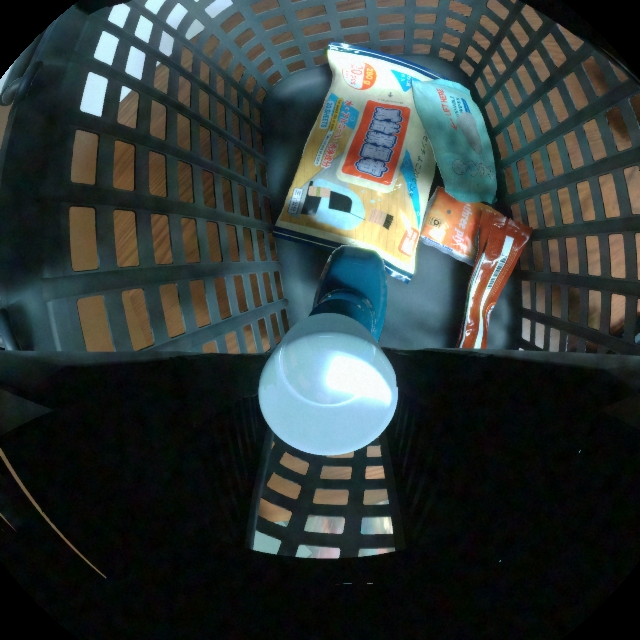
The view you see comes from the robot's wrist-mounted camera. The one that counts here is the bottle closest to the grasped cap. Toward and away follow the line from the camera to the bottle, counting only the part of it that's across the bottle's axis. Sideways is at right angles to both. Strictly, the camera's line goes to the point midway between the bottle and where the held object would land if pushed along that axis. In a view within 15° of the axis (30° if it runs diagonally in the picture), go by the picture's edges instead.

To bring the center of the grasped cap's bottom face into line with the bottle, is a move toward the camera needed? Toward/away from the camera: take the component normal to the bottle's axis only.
yes
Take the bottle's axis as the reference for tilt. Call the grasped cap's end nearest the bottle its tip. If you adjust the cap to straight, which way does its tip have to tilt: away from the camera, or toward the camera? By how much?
Toward the camera, 4.6 degrees
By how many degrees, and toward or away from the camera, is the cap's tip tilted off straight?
4.6 degrees, away from the camera.
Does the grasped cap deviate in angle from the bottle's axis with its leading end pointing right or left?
left
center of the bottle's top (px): (337,332)
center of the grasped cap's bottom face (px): (328,363)
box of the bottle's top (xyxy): [304, 299, 370, 364]
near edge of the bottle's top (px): (352,302)
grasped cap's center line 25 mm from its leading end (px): (328,398)
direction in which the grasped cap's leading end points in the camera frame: [0.03, -0.19, 0.98]
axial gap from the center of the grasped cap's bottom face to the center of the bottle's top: 1.9 cm
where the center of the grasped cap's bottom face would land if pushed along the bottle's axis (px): (336,346)
